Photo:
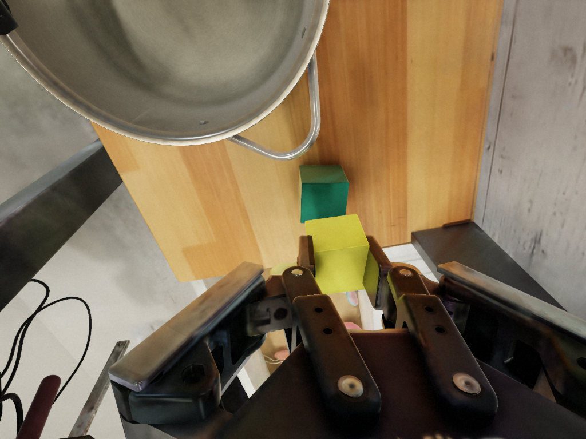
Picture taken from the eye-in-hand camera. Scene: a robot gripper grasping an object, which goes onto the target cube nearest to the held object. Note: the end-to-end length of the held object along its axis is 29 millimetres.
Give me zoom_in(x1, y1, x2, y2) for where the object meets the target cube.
zoom_in(260, 140, 400, 280)
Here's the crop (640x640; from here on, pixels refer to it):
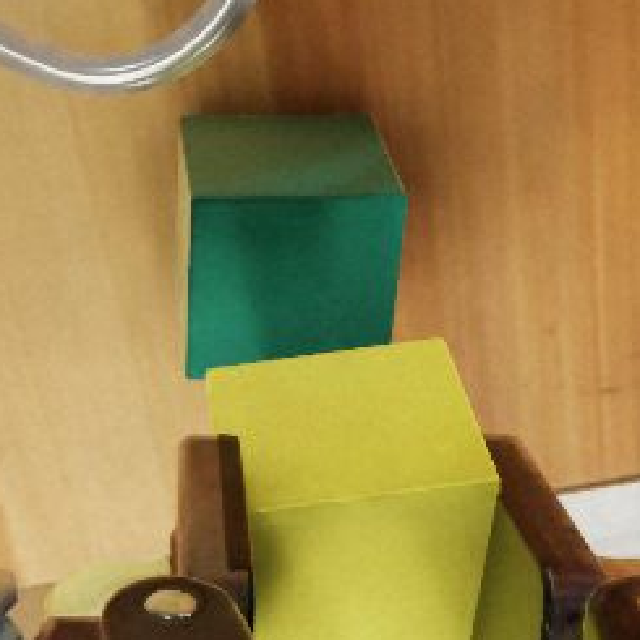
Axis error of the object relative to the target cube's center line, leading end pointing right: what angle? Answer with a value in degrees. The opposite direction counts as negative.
0
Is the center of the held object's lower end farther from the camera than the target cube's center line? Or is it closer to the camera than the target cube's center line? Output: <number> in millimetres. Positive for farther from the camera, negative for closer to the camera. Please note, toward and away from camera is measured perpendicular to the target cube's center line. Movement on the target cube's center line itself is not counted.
7.6
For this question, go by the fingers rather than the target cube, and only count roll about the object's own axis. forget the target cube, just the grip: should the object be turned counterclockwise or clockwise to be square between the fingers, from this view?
clockwise
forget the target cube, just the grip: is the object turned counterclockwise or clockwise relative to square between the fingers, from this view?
counterclockwise
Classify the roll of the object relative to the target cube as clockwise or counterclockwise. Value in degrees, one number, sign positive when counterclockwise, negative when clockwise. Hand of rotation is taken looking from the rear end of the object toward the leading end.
9
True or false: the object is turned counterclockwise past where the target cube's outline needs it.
True
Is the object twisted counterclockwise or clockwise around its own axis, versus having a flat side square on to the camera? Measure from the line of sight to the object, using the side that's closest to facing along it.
Clockwise
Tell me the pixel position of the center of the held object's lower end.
(332, 447)
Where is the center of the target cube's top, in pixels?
(293, 292)
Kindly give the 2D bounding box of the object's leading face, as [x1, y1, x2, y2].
[204, 334, 451, 550]
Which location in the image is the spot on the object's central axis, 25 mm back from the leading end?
(363, 577)
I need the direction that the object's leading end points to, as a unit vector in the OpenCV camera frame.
[-0.03, -0.53, 0.85]
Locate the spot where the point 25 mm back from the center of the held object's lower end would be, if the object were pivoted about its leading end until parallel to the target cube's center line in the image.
(365, 578)
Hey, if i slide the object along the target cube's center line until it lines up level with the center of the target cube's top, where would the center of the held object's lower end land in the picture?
(304, 337)
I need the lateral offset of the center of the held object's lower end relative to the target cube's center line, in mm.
7.6 mm
